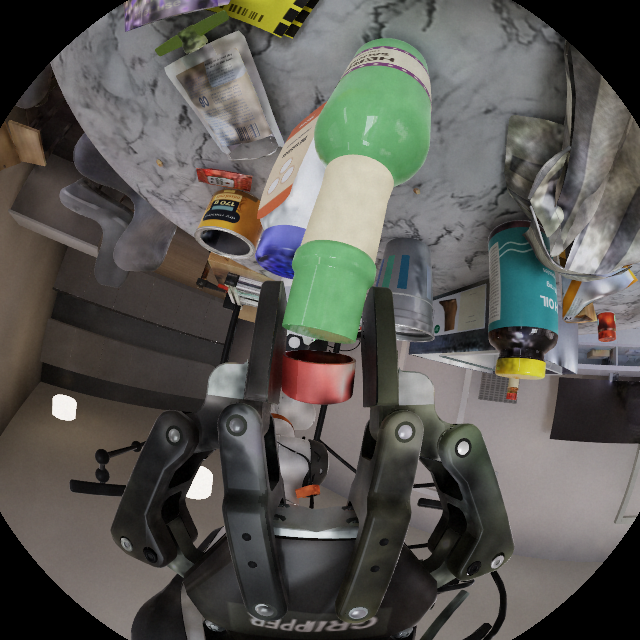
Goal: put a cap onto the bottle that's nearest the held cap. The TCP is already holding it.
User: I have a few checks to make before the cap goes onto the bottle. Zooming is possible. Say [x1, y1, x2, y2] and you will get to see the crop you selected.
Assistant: [260, 290, 380, 410]
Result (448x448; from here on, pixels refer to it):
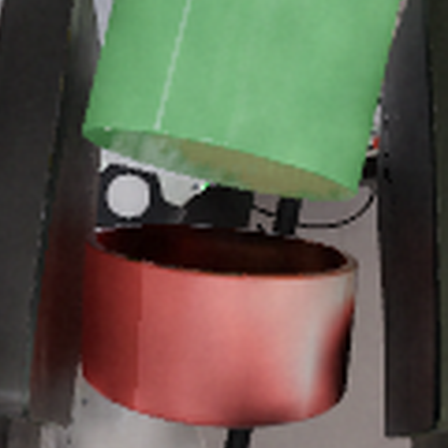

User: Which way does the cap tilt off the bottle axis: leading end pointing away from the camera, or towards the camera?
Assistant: Towards
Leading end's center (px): (222, 247)

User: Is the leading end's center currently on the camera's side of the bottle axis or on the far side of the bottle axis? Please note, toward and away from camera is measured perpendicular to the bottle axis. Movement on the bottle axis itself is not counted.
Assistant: Far side

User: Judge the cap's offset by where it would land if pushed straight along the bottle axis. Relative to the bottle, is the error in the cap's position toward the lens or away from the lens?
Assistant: Away from the lens
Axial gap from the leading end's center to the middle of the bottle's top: 5.0 mm

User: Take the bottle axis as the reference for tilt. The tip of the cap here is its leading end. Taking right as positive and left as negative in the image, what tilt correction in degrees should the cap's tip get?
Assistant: 7°
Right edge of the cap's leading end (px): (359, 259)
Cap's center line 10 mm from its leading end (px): (212, 354)
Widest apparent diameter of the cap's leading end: 275 px
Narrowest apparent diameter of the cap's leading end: 49 px
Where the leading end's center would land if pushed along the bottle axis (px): (234, 192)
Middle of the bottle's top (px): (217, 169)
